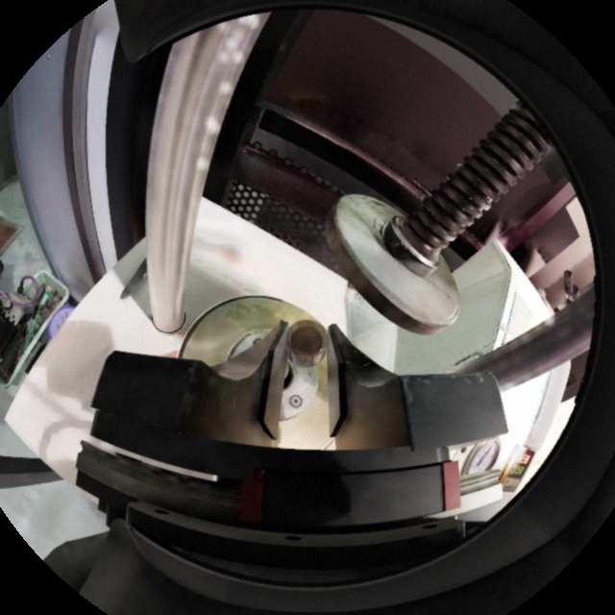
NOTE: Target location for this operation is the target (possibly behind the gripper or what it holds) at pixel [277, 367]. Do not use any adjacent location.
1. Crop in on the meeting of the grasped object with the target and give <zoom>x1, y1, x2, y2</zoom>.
<zoom>230, 280, 330, 380</zoom>
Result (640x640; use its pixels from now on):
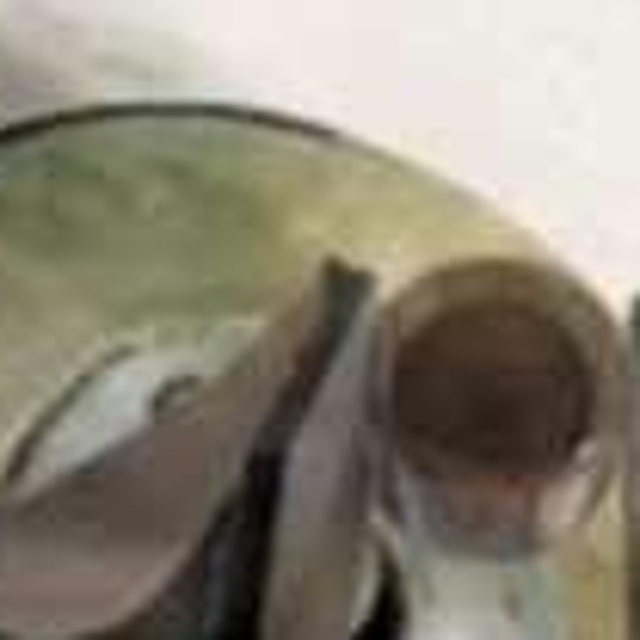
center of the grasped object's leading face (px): (490, 450)
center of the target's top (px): (304, 561)
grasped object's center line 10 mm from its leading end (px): (492, 402)
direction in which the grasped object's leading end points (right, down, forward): [-0.02, 0.59, 0.81]
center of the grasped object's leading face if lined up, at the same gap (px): (404, 471)
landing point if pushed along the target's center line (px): (381, 541)
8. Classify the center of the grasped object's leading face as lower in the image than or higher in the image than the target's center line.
higher
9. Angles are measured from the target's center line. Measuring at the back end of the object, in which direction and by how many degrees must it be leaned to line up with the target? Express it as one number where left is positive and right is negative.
-24.8°
